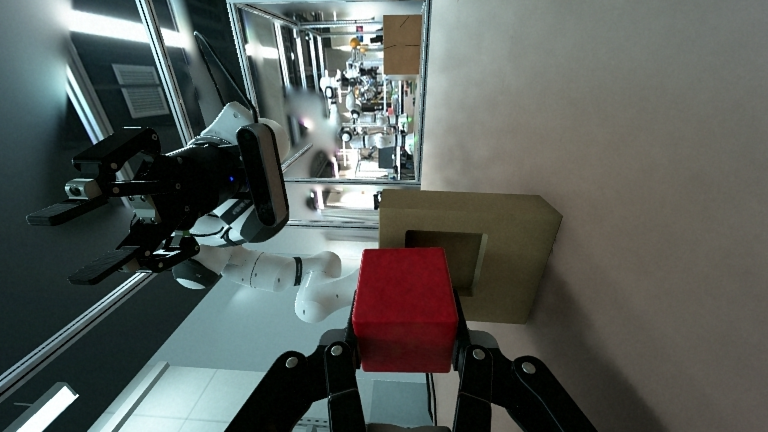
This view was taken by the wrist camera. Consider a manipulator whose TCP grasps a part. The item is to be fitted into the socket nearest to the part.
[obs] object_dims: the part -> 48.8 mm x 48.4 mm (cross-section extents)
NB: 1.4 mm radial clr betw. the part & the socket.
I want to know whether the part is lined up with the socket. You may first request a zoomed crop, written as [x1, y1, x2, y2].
[240, 80, 530, 370]
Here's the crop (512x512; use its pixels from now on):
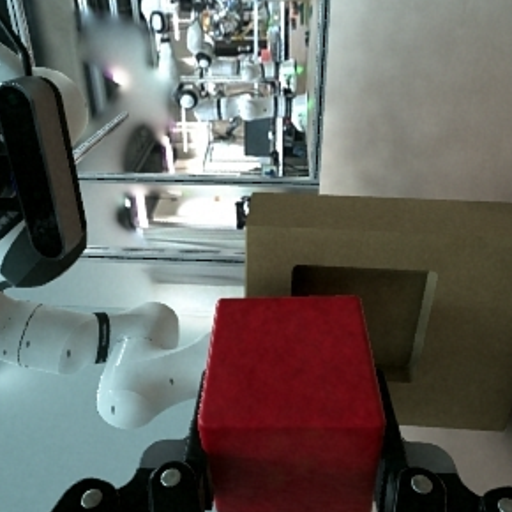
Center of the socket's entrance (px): [356, 327]
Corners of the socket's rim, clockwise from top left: [292, 264], [439, 271], [414, 383], [285, 375]
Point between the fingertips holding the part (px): [291, 384]
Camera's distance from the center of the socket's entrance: 19.0 cm
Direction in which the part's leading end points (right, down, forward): [0.04, -0.58, 0.82]
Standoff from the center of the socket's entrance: 9.8 mm
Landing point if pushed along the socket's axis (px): [289, 327]
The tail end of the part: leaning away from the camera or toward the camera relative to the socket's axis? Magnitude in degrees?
Away, 9°
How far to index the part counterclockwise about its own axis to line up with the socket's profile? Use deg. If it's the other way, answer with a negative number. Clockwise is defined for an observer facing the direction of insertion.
-4
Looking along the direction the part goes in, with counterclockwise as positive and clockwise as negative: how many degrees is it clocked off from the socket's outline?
4°
